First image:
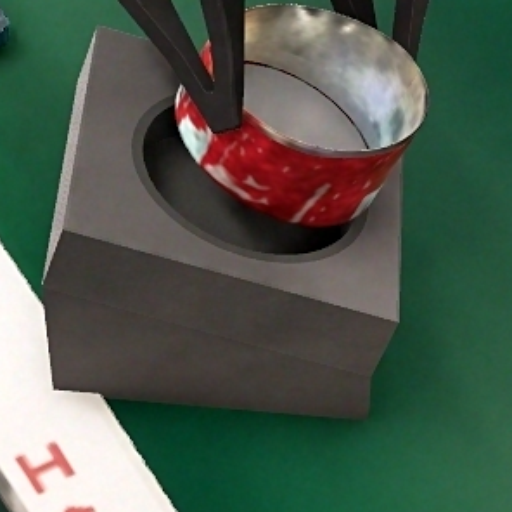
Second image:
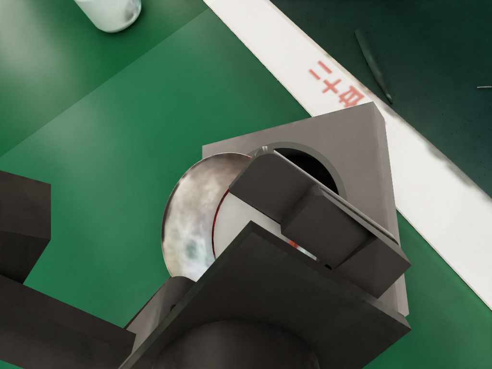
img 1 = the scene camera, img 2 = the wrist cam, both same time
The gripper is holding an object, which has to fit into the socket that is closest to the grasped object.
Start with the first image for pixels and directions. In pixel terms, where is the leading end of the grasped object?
[275, 143]
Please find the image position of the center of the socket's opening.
[250, 173]
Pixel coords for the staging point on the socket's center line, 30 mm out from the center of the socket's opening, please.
[275, 115]
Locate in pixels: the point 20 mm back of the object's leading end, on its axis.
[298, 107]
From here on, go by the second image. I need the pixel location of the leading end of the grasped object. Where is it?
[261, 232]
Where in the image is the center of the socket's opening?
[275, 211]
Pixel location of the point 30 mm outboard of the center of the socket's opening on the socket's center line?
[250, 204]
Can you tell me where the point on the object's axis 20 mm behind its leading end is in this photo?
[240, 229]
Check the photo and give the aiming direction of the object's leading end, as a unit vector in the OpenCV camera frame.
[0.64, 0.19, 0.75]
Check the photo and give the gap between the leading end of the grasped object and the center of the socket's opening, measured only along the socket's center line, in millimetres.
7
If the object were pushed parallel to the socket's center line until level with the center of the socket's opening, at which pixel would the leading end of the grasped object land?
[266, 233]
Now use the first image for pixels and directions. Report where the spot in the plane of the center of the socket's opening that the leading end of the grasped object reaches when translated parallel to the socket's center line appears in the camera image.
[270, 155]
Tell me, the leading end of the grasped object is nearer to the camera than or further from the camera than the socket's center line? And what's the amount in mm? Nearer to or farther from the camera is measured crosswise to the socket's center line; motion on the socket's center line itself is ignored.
15 mm further
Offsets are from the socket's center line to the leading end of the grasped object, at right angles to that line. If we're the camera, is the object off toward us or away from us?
away from us
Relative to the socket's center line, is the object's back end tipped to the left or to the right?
right
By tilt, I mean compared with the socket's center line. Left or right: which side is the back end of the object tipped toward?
Right
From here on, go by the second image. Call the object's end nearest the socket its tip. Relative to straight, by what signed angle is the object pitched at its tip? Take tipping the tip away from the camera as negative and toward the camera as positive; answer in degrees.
+7°
